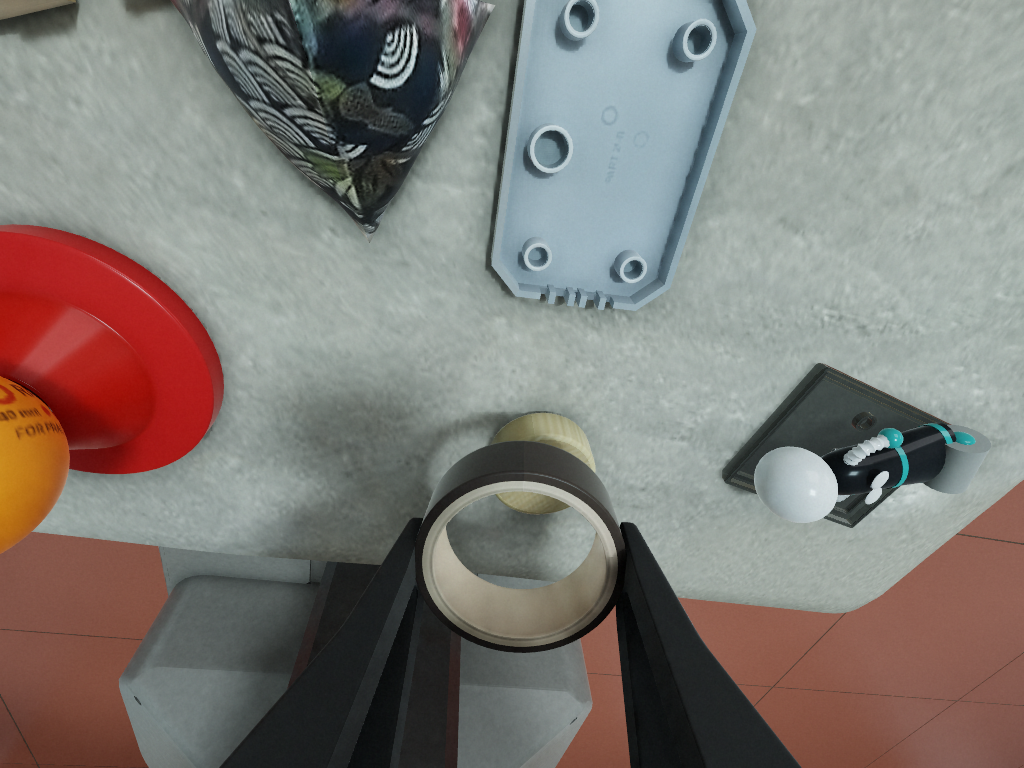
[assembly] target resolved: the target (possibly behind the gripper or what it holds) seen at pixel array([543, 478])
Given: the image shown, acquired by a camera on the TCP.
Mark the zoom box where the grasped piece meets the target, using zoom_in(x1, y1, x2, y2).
zoom_in(390, 390, 690, 690)
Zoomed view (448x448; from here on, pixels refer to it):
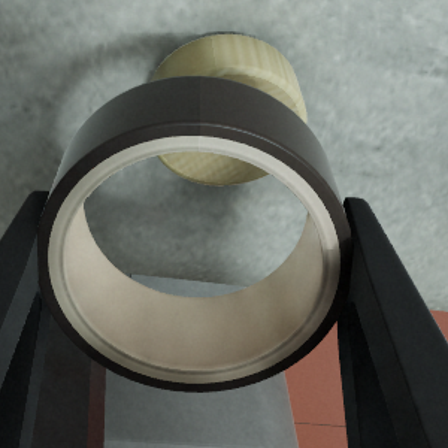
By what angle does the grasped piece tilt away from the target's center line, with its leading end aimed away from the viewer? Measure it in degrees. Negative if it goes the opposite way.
15
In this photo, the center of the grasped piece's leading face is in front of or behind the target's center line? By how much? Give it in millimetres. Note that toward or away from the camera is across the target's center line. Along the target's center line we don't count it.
4 mm in front
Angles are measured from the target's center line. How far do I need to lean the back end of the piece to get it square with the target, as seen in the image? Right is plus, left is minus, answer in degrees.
4°
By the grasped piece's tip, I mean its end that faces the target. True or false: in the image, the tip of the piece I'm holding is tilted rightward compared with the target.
True
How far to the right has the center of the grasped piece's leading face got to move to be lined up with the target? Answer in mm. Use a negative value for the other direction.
8
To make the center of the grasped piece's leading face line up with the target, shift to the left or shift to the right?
Right
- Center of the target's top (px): [228, 131]
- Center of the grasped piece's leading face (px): [195, 203]
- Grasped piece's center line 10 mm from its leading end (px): [194, 238]
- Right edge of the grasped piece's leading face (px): [335, 189]
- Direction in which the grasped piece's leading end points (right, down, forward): [0.03, -0.29, 0.96]
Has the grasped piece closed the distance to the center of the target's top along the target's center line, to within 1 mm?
No
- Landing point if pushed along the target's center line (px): [187, 123]
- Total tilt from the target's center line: 16 degrees
